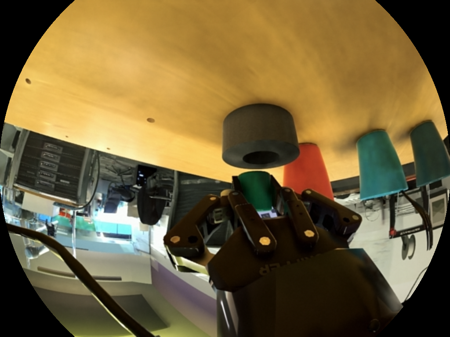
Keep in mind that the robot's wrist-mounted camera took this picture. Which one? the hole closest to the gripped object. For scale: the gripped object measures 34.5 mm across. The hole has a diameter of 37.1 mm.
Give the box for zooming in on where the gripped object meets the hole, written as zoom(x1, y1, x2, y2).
zoom(210, 140, 310, 240)
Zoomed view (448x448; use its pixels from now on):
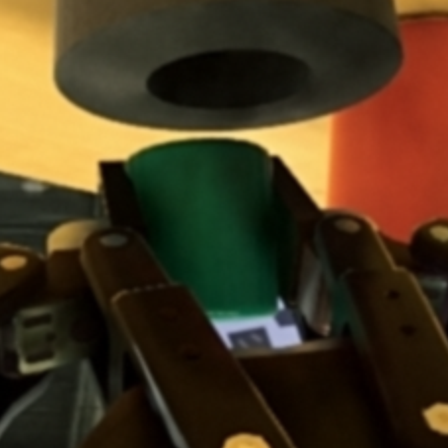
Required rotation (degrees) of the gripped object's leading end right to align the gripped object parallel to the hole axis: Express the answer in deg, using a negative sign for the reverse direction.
1
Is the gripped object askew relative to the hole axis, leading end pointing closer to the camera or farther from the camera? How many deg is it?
1° farther
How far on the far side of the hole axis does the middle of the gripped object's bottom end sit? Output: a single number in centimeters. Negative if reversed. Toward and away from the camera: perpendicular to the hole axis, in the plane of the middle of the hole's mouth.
1.38
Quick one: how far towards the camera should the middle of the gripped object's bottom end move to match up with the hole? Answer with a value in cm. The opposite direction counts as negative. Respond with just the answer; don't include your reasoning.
1.38
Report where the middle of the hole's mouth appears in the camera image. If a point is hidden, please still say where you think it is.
(229, 82)
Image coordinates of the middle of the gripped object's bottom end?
(197, 157)
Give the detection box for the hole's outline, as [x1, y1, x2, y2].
[145, 48, 313, 109]
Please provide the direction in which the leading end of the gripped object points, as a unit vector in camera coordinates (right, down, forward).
[-0.01, -0.95, 0.31]
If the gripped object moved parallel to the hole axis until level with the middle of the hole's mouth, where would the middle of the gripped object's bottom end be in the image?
(194, 104)
